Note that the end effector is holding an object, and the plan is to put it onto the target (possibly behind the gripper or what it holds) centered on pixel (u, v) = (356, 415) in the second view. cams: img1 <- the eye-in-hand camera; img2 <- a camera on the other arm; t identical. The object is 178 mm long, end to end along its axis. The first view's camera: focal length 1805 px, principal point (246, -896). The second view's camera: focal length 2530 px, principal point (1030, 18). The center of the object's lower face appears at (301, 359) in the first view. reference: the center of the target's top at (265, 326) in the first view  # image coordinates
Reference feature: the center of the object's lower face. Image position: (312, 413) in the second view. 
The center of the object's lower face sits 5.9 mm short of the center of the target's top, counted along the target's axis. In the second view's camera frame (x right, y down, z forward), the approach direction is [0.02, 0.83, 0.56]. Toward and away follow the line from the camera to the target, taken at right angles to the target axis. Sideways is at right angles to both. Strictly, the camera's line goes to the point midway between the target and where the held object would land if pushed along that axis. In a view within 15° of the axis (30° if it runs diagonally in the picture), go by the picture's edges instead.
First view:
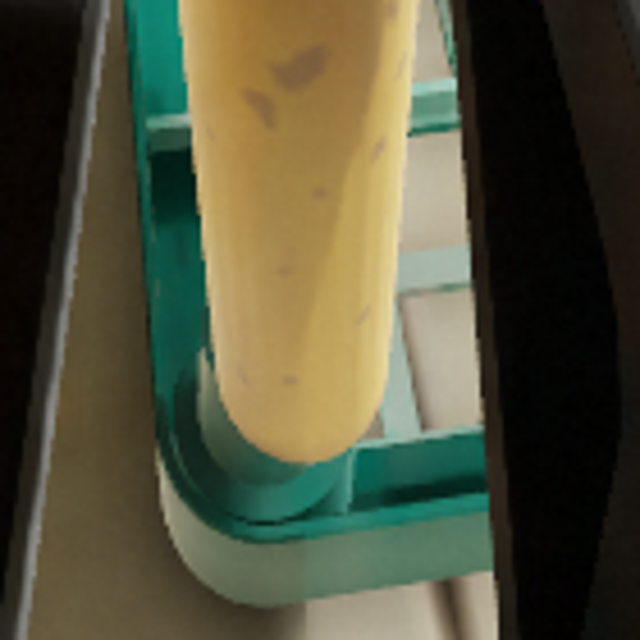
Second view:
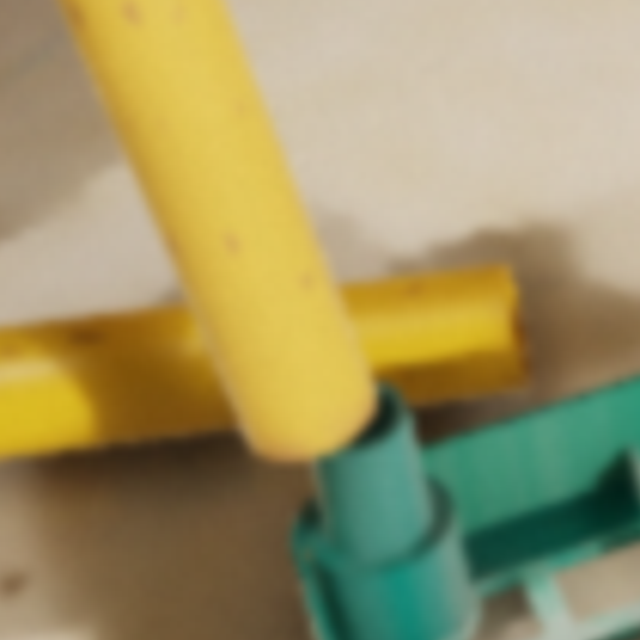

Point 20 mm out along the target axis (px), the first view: (265, 242)
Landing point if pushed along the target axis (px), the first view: (300, 383)
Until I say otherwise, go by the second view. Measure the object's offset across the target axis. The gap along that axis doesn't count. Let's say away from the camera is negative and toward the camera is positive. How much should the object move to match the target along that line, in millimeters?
-3.9 mm
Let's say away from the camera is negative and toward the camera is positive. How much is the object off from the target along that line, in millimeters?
+3.9 mm
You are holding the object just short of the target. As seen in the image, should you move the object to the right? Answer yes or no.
Yes
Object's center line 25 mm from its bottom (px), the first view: (300, 281)
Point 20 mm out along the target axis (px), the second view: (333, 314)
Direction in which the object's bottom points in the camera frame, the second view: [0.14, 0.81, 0.57]
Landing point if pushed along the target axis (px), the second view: (318, 443)
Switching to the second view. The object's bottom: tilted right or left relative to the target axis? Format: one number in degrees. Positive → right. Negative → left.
7
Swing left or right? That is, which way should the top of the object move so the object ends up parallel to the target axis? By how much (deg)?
Right, 7°
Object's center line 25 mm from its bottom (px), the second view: (259, 286)
